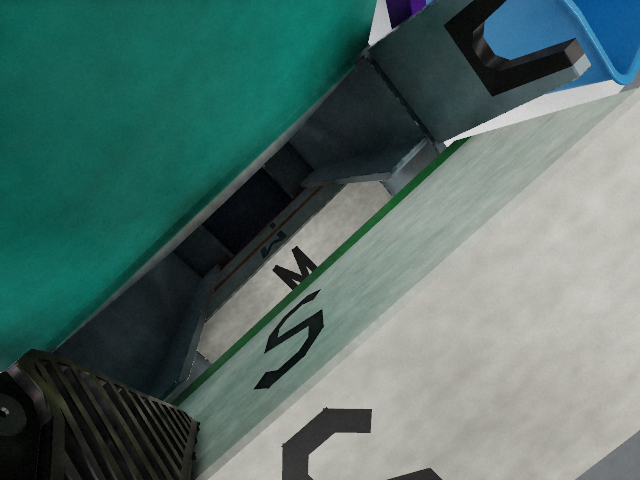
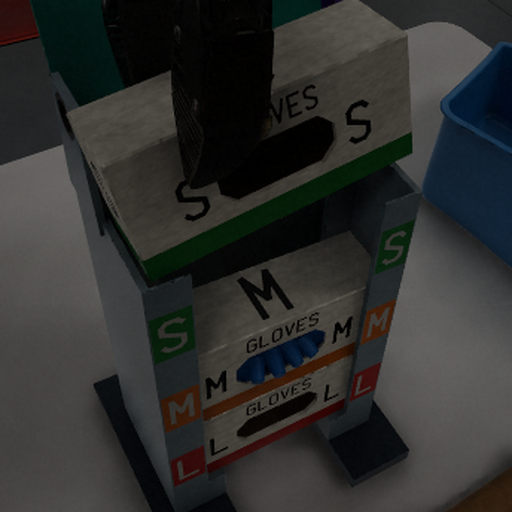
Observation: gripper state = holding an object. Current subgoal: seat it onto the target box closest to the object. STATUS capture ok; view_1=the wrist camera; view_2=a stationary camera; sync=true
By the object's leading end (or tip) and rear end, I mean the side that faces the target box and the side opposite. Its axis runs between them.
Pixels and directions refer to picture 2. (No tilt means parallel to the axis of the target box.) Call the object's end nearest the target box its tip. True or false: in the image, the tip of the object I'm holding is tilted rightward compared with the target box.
True
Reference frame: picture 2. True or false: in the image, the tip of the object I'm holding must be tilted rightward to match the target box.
False
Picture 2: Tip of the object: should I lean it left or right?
Left.
